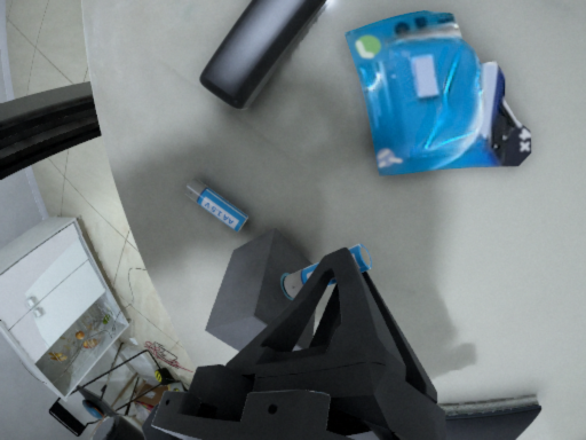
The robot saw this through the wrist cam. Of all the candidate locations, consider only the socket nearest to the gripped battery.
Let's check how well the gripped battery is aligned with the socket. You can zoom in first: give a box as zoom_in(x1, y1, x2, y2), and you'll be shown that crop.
zoom_in(210, 210, 330, 330)
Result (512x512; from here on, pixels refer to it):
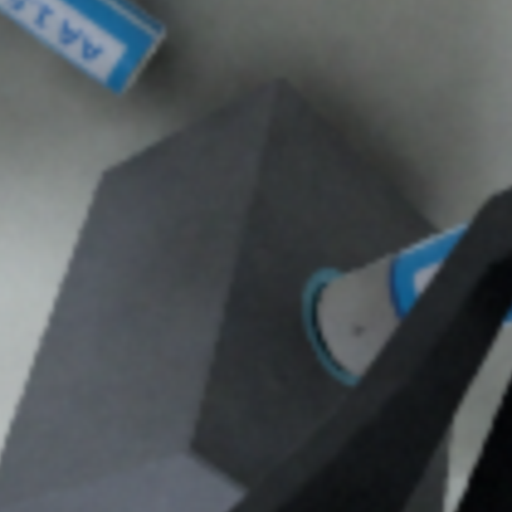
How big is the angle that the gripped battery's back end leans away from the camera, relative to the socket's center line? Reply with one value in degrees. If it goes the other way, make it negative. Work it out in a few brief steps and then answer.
Leading end at (344,331)
10 mm back along its center line: (401,308)
If it were straight, that would be at (402,309)
The difference has a component of 0.9 px nearer to the camera
At about 3.96 px/mm, that's 0.9 / 3.96 = 0.2 mm
Its back end leans asin(0.2 / 10) = 1° that way, so its leading end points further from the camera
Answer: -1
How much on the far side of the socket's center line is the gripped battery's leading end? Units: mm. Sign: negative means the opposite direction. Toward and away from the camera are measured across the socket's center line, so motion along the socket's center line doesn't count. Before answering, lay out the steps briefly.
Leading end at (344,331), socket at (344,327)
Gap along the axis ≈ 6.1 mm
Pushed straight in, it lands at (309,344)
Its miss has a component of 38.0 px nearer to the camera
Scale that way ≈ 4.04 px/mm
Offset = 38.0 / 4.04 = 9.4 mm
Answer: -9.4
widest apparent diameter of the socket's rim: 100 px
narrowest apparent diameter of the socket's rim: 56 px
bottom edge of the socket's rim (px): (362,374)
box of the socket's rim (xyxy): [311, 279, 375, 375]
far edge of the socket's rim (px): (369,317)
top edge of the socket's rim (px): (325,280)
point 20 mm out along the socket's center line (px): (456,283)
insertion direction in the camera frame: [-0.77, 0.42, 0.47]
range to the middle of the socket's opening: 18.4 cm
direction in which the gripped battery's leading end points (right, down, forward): [-0.76, 0.42, 0.49]
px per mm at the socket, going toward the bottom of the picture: 6.8
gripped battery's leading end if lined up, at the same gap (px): (377,314)
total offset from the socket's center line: 9.4 mm
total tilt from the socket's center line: 1°
